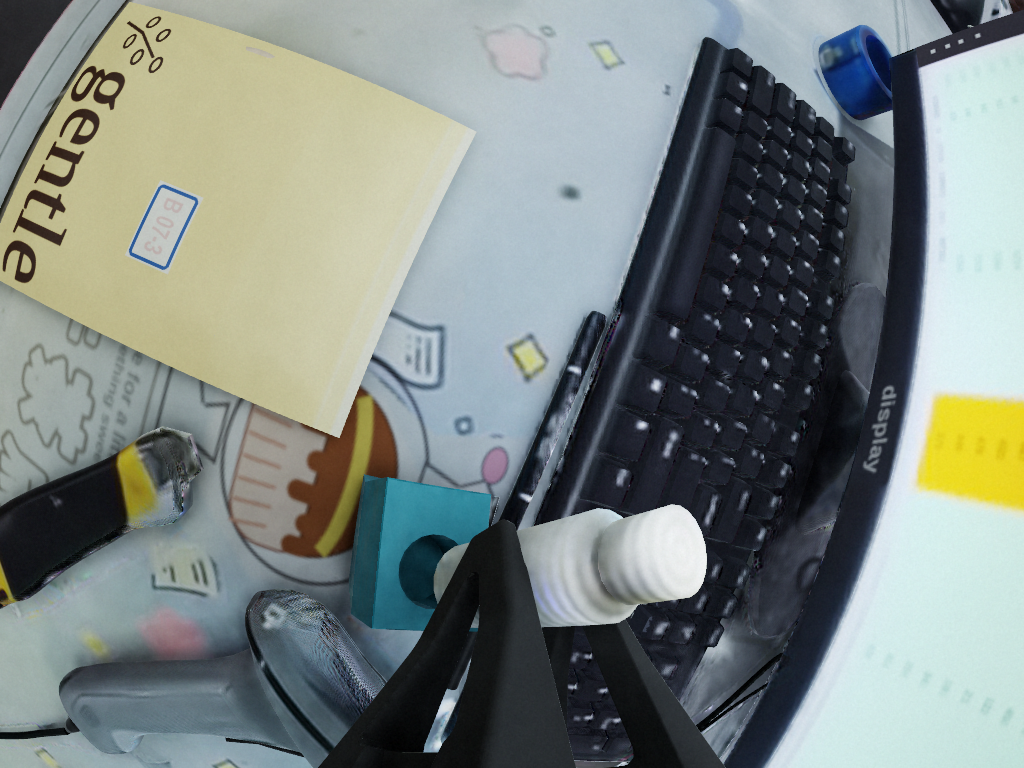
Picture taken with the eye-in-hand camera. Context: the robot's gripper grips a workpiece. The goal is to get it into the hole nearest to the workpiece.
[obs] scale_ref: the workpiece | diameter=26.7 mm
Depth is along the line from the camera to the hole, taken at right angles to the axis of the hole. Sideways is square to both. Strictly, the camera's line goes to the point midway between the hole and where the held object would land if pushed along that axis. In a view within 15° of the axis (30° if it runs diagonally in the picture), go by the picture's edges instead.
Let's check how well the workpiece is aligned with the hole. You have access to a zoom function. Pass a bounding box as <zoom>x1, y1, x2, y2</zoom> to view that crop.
<zoom>340, 308, 800, 768</zoom>
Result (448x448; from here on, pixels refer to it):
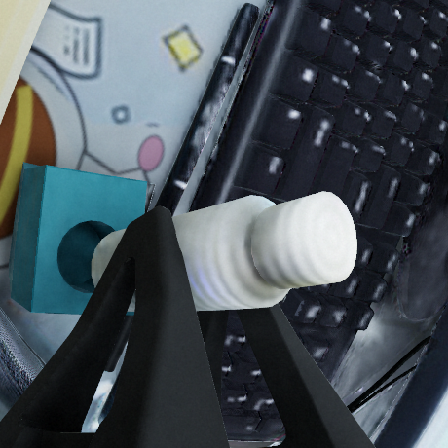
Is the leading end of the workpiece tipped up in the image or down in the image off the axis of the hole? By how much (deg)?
Down, 10.7 degrees
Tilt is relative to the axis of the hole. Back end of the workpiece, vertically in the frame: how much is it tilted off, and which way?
10.7°, up
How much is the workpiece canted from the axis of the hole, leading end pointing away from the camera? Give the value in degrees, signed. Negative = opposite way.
-2.7
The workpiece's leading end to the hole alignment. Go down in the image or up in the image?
Up
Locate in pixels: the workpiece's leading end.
(124, 270)
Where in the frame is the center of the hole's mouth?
(92, 257)
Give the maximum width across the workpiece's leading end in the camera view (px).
78 px
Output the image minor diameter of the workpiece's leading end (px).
67 px
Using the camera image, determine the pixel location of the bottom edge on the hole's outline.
(83, 293)
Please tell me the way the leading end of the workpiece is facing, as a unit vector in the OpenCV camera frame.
[-0.60, 0.38, 0.70]
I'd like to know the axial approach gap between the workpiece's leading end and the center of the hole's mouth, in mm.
25.7 mm
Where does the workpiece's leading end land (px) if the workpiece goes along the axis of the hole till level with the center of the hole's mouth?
(92, 262)
